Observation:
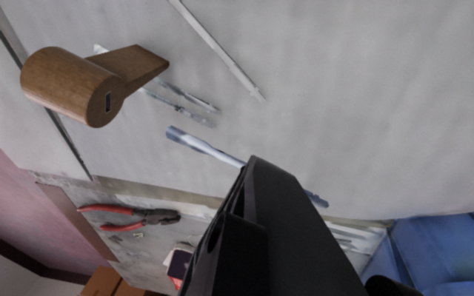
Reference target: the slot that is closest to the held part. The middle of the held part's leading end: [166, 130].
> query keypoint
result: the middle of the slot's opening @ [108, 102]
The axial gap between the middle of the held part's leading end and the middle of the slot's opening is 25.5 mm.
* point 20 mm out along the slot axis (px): [152, 123]
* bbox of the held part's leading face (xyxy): [164, 124, 168, 136]
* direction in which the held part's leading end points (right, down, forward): [-0.89, -0.42, -0.16]

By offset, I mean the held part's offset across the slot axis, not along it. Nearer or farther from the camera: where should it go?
nearer

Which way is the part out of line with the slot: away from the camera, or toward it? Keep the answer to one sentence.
It is out of line away from the camera.
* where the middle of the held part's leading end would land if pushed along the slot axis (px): [113, 106]

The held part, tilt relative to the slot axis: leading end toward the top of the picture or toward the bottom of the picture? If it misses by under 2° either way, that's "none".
none

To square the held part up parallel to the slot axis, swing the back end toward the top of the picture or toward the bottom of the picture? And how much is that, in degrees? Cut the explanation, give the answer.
0°
